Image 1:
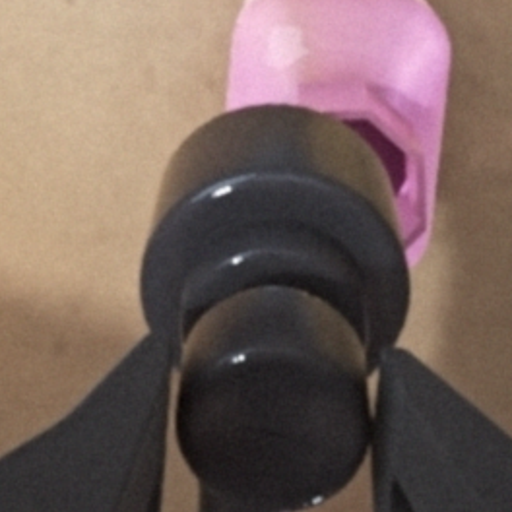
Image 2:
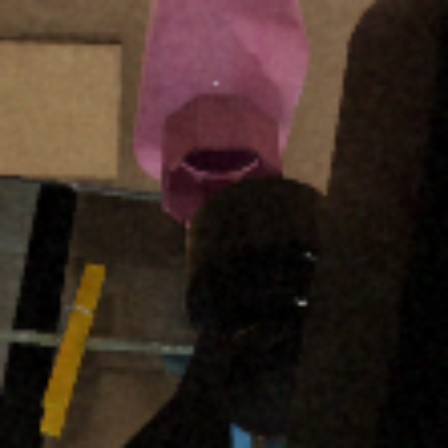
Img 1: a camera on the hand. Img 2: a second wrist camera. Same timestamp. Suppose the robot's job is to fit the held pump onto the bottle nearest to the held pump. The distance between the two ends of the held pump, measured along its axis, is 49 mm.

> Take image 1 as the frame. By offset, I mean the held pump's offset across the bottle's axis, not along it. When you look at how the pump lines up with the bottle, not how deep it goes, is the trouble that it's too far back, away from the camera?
No

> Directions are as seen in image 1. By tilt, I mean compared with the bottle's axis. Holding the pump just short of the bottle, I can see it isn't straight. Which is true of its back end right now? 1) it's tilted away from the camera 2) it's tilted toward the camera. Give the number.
1

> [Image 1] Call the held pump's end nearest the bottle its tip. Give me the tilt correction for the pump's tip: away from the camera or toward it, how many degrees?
Away from the camera, 7.4°

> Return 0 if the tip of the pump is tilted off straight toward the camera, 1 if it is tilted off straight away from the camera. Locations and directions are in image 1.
0

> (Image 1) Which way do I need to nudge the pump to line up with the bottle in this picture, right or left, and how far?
Right, 9.7 mm

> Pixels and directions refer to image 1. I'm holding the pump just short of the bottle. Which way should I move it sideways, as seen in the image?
Right.

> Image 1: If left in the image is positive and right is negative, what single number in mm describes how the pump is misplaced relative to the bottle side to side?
+9.7 mm
